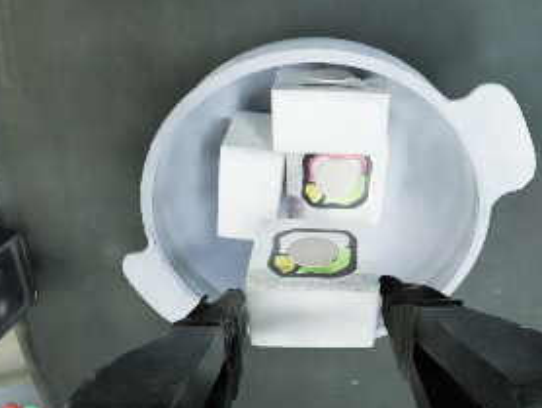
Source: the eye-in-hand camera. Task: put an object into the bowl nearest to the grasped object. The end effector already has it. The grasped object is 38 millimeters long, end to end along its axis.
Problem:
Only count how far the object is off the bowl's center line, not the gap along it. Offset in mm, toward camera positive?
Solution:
-8 mm
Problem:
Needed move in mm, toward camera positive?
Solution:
8 mm
